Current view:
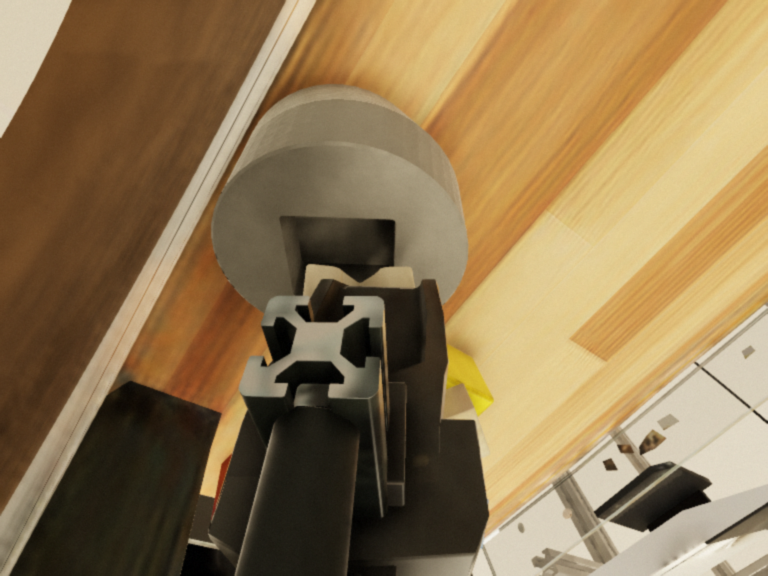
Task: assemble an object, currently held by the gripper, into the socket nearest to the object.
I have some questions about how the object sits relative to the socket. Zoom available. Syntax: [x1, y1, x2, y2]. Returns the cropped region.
[190, 130, 500, 440]
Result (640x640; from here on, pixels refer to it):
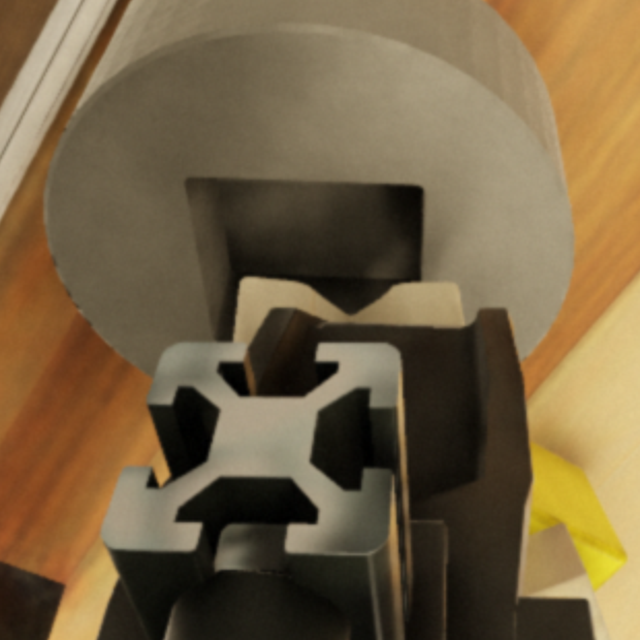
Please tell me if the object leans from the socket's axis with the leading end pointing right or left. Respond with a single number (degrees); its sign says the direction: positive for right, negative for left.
-5
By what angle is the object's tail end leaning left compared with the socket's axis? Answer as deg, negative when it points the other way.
-5
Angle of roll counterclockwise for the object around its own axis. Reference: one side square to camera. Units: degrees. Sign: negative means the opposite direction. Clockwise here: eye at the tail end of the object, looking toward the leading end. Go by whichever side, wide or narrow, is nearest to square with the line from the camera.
-4
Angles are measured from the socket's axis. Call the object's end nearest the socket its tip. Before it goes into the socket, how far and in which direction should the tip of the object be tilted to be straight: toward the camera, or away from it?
4° toward the camera
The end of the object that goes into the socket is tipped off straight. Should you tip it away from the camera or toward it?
toward
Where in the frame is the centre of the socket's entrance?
[311, 271]
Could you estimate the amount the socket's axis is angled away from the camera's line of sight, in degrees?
42°
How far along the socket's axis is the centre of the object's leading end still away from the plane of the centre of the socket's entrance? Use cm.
1.15 cm
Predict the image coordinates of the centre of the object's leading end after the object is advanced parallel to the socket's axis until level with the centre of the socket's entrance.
[353, 291]
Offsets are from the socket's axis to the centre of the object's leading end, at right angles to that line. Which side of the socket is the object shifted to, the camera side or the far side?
The far side, 2.6 mm.
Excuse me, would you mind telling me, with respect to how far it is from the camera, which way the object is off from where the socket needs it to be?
Too far from the camera
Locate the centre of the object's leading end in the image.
[347, 356]
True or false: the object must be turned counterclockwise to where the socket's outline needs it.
True
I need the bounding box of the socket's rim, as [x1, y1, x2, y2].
[183, 176, 428, 350]
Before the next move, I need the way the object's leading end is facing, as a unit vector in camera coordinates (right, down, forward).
[-0.06, -0.67, 0.74]
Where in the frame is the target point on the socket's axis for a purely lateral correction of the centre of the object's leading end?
[302, 336]
